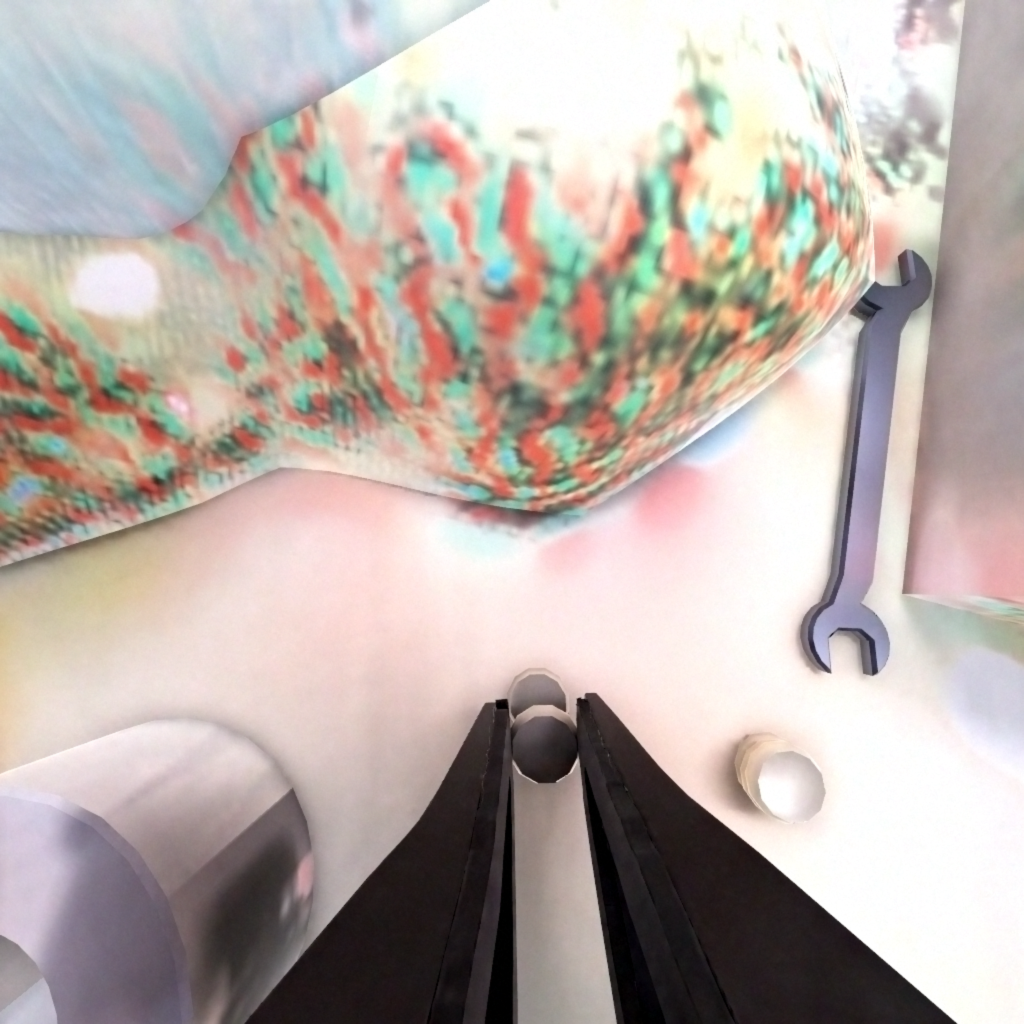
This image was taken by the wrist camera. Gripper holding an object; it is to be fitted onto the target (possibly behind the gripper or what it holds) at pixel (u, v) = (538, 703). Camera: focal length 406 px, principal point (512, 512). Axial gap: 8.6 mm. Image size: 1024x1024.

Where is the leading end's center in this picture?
(543, 739)
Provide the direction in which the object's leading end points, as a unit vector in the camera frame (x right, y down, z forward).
[0.03, 0.07, 1.00]
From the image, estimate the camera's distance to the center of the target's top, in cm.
11.3 cm
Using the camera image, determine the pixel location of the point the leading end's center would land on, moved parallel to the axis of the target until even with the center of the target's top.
(542, 726)
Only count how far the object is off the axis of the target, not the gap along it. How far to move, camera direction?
5.4 mm toward the camera.
